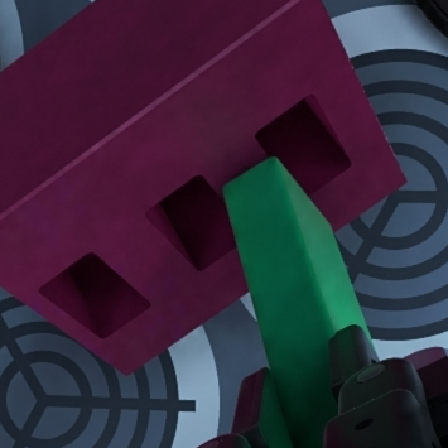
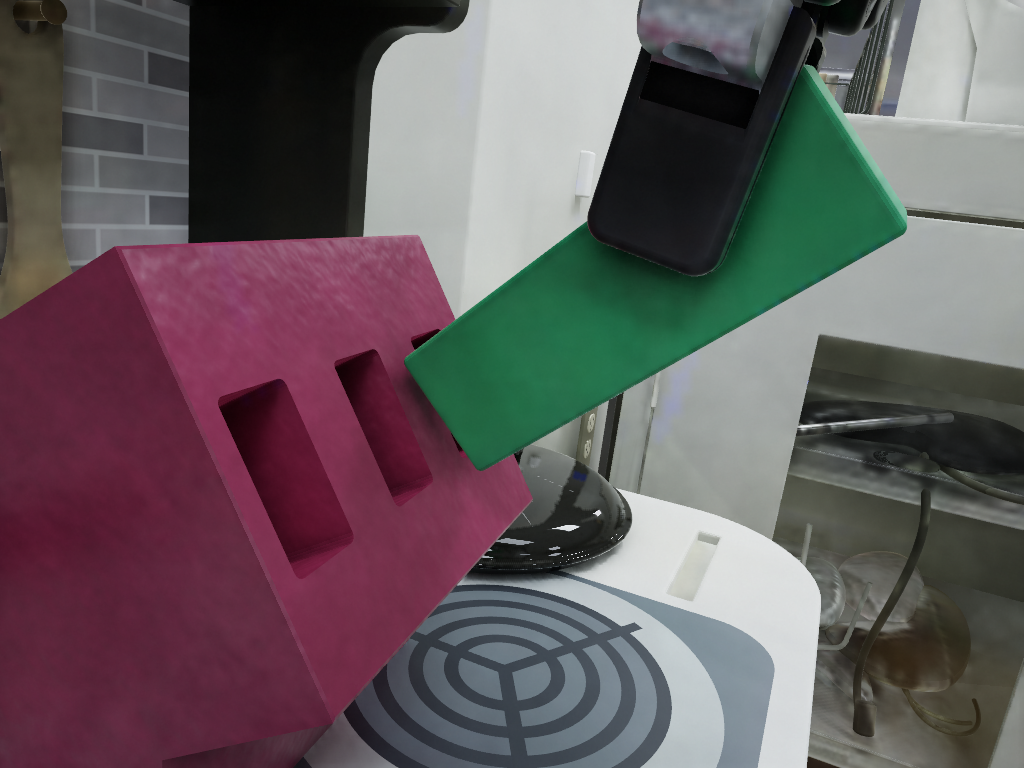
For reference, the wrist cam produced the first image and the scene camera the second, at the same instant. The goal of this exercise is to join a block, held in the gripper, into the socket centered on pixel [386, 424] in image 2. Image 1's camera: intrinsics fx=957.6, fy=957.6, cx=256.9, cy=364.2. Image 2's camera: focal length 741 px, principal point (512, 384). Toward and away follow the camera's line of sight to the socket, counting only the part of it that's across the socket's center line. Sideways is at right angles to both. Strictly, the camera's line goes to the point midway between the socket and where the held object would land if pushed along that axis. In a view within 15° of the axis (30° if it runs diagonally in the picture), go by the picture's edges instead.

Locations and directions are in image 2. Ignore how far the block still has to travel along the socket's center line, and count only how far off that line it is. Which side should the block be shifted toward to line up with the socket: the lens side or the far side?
the lens side

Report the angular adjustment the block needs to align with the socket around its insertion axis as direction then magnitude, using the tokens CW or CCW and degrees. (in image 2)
CW 5

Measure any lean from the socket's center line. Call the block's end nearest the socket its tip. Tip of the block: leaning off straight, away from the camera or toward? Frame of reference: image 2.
Away

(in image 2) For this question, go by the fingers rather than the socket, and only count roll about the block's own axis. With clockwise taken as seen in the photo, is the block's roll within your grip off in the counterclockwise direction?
Yes

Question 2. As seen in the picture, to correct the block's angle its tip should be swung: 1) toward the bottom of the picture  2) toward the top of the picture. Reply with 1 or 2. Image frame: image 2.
2

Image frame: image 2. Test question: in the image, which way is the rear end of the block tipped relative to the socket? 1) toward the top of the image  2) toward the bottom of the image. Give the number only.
1

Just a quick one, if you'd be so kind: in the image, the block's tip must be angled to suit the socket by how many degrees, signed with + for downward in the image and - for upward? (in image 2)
-9°
